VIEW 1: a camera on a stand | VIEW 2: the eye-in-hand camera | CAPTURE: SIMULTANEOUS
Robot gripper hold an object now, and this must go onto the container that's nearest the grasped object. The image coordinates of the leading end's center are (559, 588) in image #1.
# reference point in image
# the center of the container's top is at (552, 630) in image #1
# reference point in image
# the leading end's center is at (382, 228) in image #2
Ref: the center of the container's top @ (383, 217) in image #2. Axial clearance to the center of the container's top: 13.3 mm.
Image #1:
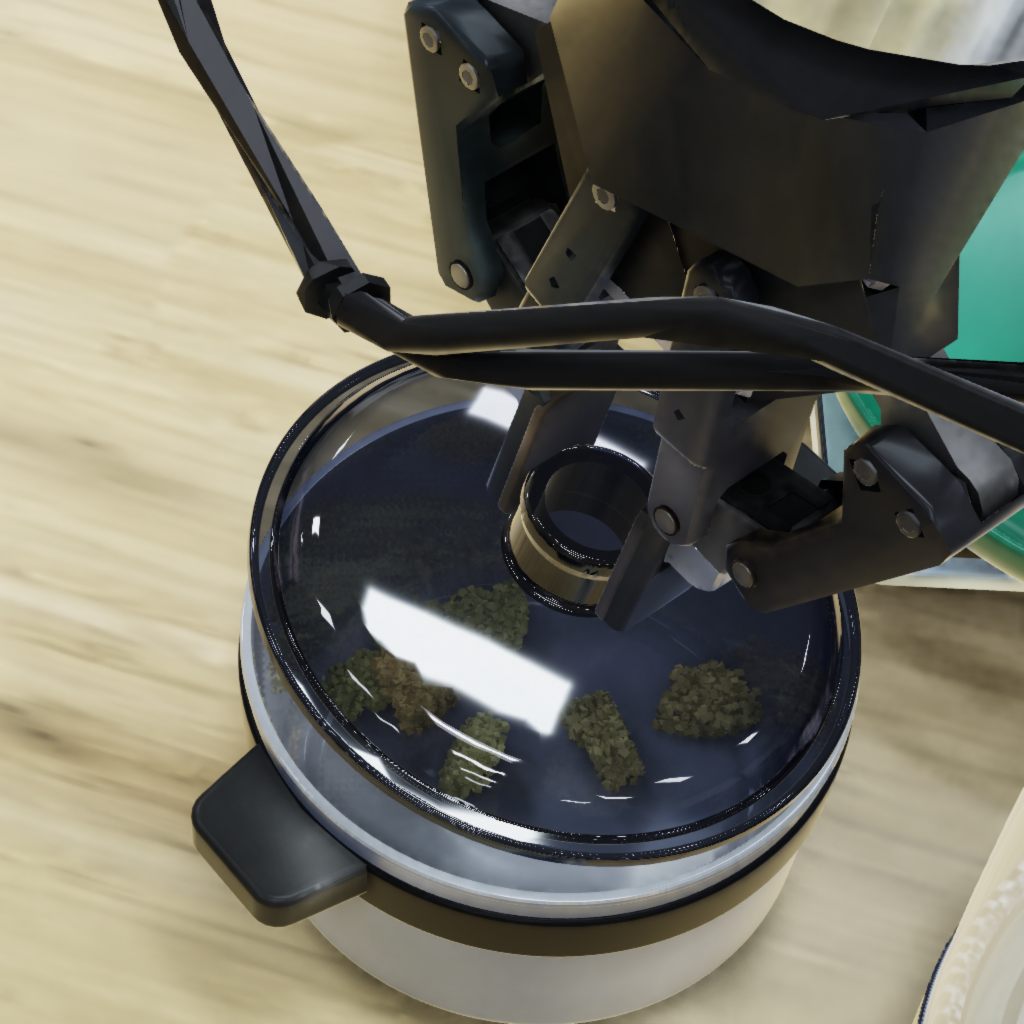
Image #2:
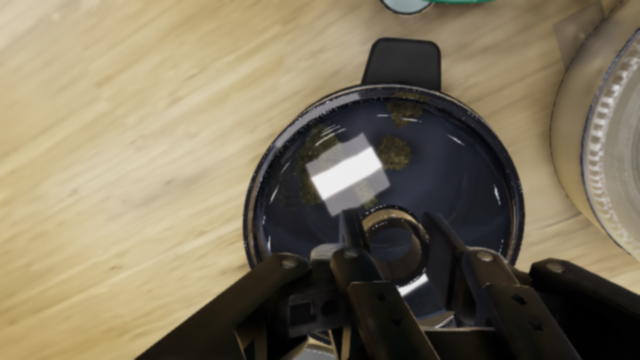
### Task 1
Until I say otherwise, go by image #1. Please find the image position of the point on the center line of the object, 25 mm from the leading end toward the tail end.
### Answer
(593, 513)

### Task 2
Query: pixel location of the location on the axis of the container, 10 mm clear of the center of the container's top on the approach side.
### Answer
(556, 601)

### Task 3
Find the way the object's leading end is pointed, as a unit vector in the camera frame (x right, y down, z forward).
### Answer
[-0.25, 0.59, 0.77]

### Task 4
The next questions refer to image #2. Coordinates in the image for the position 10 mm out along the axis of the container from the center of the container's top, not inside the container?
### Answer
(383, 227)

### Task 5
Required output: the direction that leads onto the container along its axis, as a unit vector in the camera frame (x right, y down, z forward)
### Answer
[0.12, -0.35, 0.93]

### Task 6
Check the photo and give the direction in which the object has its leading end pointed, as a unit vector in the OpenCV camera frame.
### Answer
[-0.01, -0.23, 0.97]

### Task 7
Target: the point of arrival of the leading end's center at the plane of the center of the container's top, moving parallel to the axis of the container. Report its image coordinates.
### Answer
(382, 216)

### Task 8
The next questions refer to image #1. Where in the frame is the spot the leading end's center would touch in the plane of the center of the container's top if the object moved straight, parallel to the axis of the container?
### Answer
(553, 627)

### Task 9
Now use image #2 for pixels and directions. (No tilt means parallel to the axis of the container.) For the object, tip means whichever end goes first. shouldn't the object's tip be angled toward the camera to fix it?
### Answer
yes

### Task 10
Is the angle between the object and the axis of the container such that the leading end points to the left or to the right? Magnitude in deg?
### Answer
left, 8°

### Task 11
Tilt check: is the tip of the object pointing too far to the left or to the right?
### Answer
left

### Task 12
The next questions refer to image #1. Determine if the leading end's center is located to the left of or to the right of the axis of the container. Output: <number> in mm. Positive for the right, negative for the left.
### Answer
0
